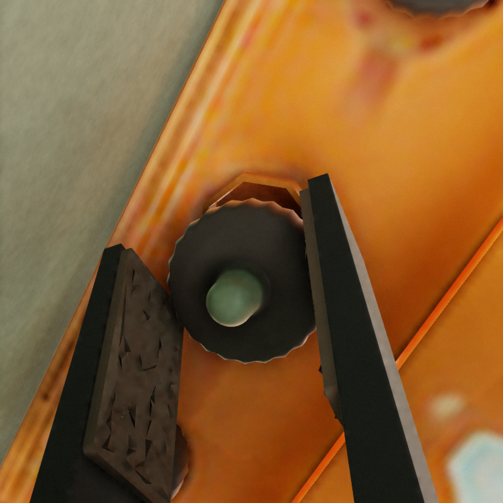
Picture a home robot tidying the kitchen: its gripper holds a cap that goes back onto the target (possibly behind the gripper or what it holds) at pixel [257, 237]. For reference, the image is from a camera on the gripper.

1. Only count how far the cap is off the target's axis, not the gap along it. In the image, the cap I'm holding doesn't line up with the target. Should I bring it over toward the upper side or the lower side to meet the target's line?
upper
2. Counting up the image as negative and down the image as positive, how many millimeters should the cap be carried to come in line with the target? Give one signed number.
-6.9 mm
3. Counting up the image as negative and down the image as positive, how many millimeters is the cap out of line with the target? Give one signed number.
+6.9 mm
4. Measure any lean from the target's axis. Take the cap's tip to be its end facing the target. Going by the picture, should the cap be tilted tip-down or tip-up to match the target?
tip-up
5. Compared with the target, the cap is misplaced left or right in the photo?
Right
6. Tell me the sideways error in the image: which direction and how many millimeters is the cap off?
Right, 1.2 mm
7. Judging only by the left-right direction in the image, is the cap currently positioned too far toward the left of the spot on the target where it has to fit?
No
